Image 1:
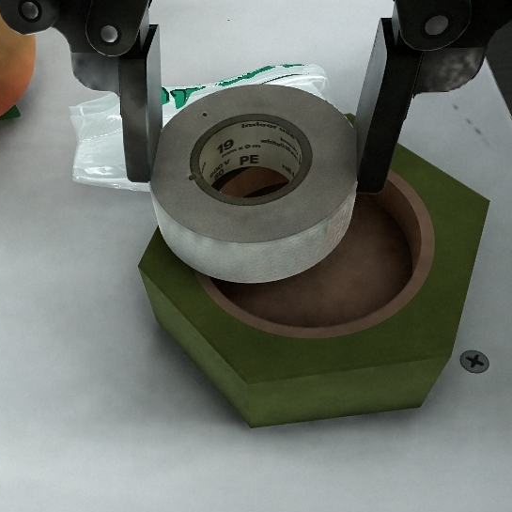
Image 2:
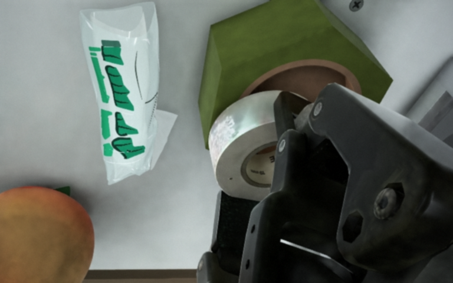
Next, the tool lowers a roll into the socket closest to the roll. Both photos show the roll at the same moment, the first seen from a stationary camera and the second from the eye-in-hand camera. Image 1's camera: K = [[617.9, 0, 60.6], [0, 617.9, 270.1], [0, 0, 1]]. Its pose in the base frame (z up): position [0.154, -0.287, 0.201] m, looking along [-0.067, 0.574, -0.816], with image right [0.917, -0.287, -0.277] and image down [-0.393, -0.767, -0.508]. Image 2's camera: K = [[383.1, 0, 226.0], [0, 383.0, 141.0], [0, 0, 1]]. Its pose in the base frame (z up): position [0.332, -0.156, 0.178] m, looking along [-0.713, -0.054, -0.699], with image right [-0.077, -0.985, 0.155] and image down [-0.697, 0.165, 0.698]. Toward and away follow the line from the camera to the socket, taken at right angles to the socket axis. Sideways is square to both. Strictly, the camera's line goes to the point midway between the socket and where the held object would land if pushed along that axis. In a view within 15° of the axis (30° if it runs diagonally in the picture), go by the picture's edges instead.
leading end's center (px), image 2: x=263, y=135
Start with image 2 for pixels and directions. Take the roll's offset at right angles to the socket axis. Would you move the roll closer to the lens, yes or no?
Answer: Yes
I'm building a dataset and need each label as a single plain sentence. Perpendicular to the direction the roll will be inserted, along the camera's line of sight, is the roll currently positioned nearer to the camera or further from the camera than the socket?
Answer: It is positioned further from the camera.
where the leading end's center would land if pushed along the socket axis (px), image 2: x=263, y=133
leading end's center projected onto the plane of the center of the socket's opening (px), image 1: x=250, y=204
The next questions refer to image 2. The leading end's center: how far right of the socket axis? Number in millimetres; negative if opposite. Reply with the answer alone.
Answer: -18
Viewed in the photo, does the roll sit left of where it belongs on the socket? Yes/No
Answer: Yes
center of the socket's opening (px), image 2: x=296, y=116
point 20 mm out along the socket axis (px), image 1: x=307, y=189
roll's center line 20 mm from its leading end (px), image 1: x=249, y=157
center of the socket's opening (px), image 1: x=303, y=234
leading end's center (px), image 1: x=250, y=201
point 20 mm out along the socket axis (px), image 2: x=309, y=146
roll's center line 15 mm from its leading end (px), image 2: x=271, y=157
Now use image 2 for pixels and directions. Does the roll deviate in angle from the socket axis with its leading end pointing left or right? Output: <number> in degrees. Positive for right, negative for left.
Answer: -1.1
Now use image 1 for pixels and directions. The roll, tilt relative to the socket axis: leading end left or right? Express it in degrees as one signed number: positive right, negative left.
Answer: -0.8
